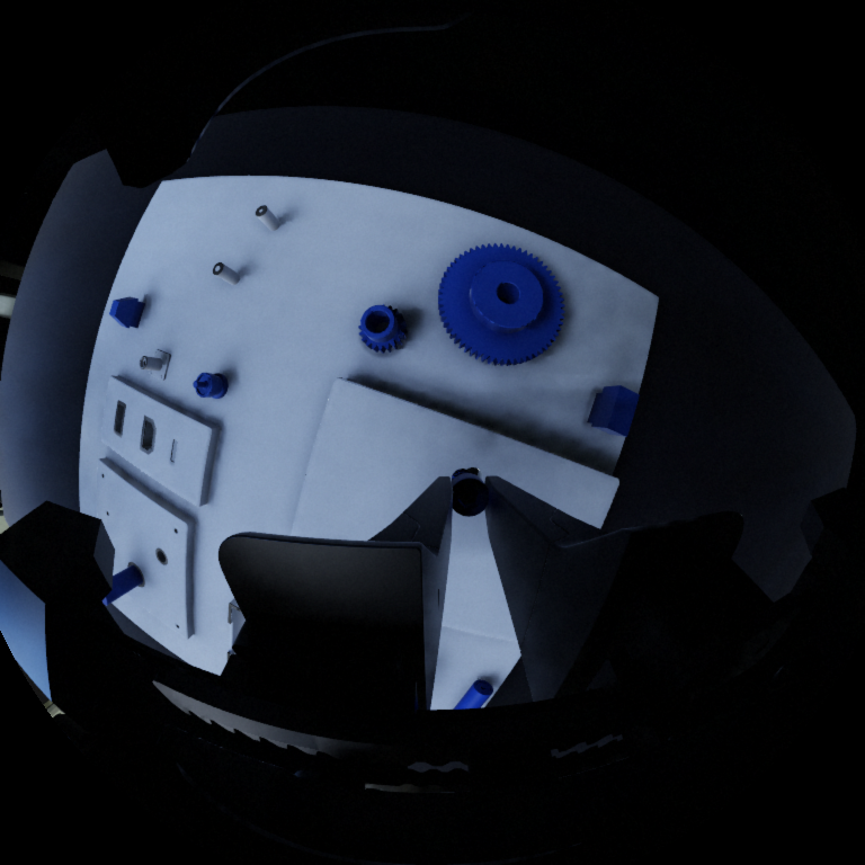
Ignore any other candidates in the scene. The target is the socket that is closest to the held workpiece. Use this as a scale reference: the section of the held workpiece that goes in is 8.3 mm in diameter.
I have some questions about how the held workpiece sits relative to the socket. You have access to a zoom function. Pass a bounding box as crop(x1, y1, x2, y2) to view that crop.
crop(390, 410, 510, 530)
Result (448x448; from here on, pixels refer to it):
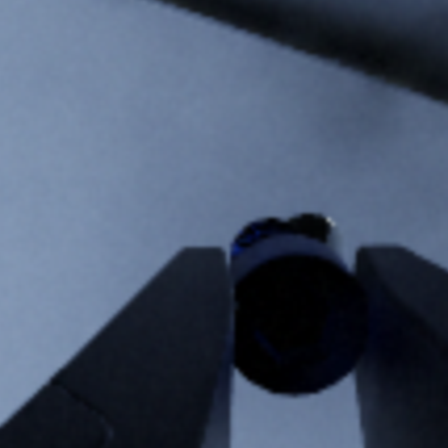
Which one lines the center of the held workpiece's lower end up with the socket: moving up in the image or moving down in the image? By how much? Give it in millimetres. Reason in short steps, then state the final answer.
Leading end at [268, 254], socket at [308, 250]
Gap along the axis ≈ 17.7 mm
Pushed straight in, it lands at [256, 223]
Its miss has a component of 27.4 px up in the image
Scale that way ≈ 8.0 px/mm
Offset = 27.4 / 8.0 = 3.4 mm
=> Down, 3.4 mm
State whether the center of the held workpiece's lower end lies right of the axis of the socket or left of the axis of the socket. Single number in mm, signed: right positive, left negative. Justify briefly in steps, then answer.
Leading end at [268, 254], socket at [308, 250]
Gap along the axis ≈ 17.7 mm
Pushed straight in, it lands at [256, 223]
Its miss has a component of 51.8 px left
Scale that way ≈ 8.14 px/mm
Offset = 51.8 / 8.14 = 6.4 mm
=> -6.4
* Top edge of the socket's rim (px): [308, 214]
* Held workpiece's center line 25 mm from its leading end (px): [293, 316]
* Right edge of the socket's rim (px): [344, 250]
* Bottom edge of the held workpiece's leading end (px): [267, 292]
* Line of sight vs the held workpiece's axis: 14°
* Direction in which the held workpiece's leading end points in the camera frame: [0.00, -0.08, 1.00]
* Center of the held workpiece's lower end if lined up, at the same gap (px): [326, 284]
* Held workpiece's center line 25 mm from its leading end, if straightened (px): [290, 315]
